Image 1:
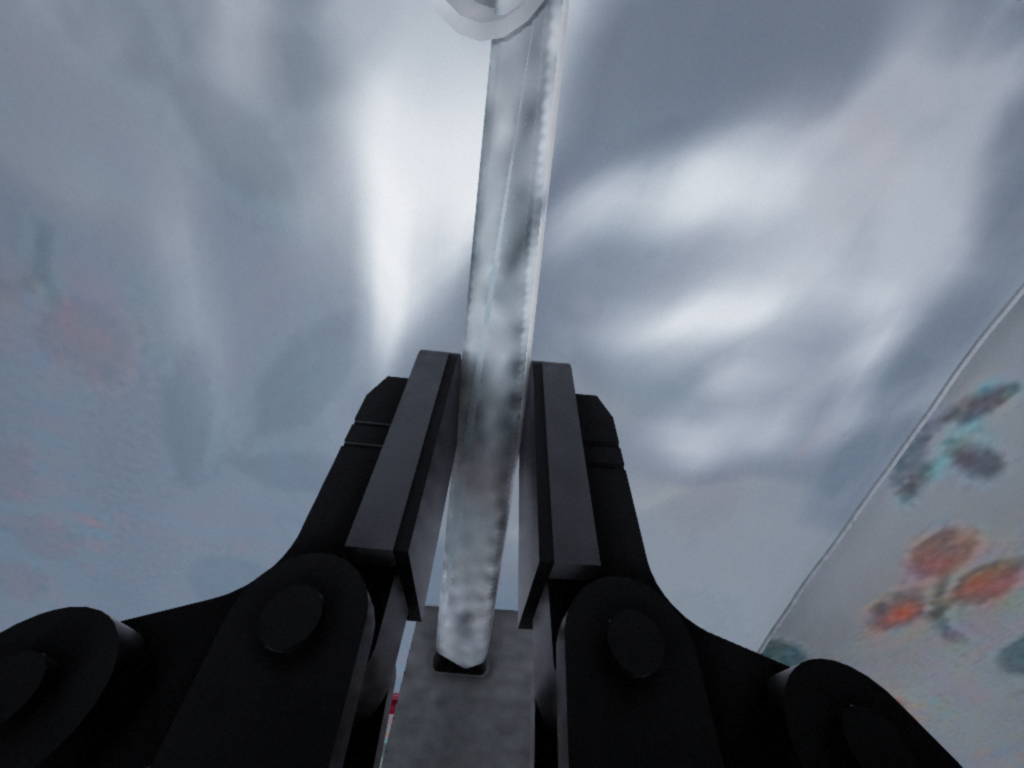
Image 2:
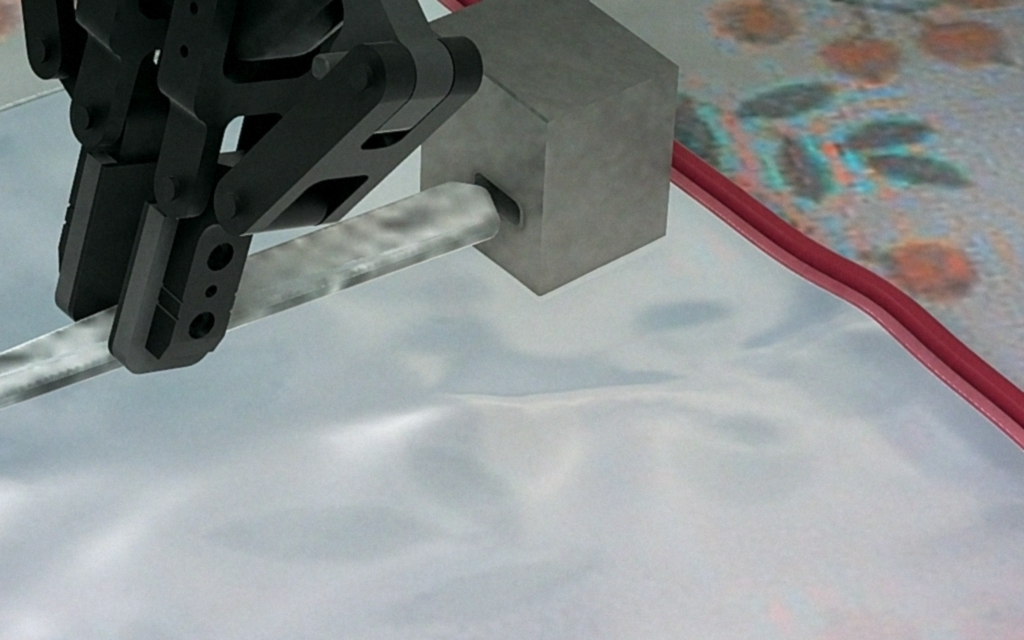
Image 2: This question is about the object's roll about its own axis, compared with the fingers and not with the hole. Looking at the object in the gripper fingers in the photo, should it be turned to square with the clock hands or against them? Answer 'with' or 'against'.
against
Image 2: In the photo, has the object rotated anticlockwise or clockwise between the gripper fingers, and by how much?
It has rotated 16° clockwise between the fingers.
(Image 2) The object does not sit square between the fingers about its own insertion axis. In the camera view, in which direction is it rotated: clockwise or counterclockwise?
Clockwise
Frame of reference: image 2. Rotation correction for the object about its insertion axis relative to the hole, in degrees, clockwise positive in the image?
-15
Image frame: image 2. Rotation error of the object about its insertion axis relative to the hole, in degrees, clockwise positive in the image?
+15
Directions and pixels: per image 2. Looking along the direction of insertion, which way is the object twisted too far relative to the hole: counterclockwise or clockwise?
clockwise
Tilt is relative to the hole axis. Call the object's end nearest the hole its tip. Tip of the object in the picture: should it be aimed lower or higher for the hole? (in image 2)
higher
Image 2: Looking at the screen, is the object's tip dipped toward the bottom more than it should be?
Yes
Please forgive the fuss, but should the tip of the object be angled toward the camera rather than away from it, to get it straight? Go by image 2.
Yes
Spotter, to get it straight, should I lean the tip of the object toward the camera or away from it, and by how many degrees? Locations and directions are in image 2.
Toward the camera, 3°
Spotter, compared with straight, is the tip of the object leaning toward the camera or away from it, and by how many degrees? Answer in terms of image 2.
Away from the camera, 3°
